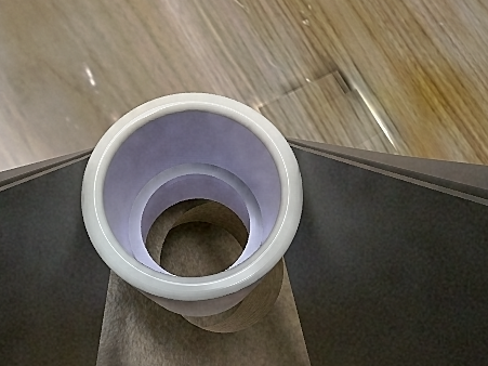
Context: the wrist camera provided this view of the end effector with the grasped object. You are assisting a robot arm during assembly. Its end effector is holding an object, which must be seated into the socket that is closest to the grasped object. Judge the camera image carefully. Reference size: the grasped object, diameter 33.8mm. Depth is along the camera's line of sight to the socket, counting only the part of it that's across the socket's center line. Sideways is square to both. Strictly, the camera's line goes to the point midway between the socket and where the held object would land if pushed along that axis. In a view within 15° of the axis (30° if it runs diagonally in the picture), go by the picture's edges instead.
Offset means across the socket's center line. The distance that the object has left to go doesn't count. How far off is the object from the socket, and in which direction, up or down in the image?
6.4 mm up
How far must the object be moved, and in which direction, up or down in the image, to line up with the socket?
6.4 mm down
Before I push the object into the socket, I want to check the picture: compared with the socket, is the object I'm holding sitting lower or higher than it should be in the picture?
higher
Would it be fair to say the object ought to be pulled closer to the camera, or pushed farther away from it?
pushed
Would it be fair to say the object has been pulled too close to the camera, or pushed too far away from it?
pulled
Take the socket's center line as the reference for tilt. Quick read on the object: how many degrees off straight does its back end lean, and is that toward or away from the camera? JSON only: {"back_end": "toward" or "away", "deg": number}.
{"back_end": "toward", "deg": 12.5}
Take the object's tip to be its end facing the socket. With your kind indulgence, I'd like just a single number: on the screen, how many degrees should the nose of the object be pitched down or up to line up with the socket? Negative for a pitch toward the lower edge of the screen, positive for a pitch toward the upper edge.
+10.1°
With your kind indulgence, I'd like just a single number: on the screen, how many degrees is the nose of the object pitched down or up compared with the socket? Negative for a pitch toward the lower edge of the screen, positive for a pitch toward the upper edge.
-10.1°
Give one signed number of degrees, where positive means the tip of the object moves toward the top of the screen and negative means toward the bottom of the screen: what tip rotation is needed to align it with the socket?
10.1
